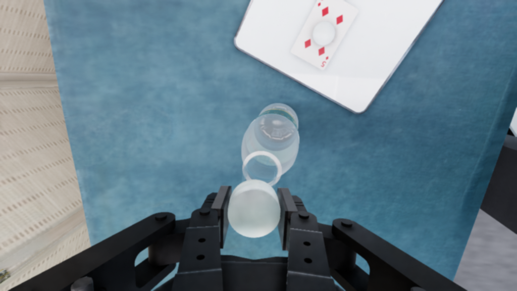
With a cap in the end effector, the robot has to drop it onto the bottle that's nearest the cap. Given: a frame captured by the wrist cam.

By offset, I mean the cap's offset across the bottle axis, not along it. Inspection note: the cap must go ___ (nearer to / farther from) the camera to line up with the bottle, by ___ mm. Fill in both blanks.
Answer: Nearer to, 8 mm

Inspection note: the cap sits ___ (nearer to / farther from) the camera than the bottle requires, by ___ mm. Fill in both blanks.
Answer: Farther from, 8 mm

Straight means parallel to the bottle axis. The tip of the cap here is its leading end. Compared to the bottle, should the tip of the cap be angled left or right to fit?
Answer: Right.

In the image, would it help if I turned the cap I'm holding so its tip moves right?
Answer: Yes

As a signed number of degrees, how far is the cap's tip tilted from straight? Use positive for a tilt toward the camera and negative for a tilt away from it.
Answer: -6°

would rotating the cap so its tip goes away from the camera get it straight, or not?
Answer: no
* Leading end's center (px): [254, 201]
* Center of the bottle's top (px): [258, 179]
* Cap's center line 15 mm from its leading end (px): [254, 213]
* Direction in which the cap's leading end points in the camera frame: [-0.02, -0.22, 0.98]
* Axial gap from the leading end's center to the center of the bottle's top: 18 mm
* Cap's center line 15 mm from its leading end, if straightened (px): [249, 214]
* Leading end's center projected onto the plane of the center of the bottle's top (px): [258, 189]
